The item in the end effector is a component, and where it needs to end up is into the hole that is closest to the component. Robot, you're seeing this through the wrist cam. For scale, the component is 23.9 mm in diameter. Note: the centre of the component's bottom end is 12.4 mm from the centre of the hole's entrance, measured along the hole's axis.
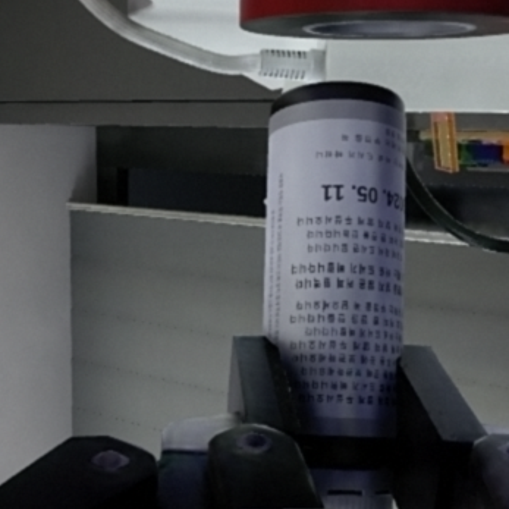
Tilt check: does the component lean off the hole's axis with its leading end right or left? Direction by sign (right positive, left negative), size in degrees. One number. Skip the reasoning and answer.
-2

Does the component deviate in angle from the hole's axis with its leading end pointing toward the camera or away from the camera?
away
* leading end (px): (337, 101)
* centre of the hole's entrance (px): (387, 29)
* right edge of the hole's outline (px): (467, 29)
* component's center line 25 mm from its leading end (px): (334, 240)
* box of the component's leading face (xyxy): [270, 77, 404, 123]
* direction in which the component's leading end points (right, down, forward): [0.04, -0.99, 0.11]
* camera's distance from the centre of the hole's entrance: 18.0 cm
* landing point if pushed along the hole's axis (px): (340, 28)
